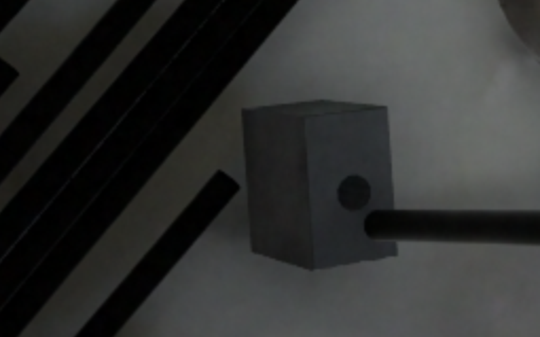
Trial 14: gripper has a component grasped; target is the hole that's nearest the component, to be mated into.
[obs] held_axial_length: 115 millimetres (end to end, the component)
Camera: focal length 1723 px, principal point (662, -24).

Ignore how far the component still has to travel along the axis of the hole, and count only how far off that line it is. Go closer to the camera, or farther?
Closer.
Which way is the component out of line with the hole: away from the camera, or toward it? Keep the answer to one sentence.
It is out of line away from the camera.
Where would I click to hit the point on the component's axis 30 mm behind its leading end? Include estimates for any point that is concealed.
(491, 227)
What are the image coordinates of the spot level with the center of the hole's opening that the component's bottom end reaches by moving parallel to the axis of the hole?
(376, 224)
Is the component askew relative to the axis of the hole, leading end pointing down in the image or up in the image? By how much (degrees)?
Down, 6 degrees
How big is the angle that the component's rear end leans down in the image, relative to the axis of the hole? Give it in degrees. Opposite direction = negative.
-6
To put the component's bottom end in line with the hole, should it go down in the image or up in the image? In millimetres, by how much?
Up, 3.5 mm
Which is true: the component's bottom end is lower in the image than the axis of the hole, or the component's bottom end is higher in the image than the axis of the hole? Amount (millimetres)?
Lower, 3.5 mm
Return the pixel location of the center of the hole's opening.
(354, 192)
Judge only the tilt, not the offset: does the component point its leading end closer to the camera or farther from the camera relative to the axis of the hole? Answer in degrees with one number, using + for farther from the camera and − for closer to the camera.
-1
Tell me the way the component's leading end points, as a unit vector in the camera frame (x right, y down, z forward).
[-0.59, 0.11, 0.80]
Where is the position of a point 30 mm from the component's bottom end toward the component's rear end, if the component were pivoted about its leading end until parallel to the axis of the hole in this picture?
(483, 249)
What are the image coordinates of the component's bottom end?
(377, 225)
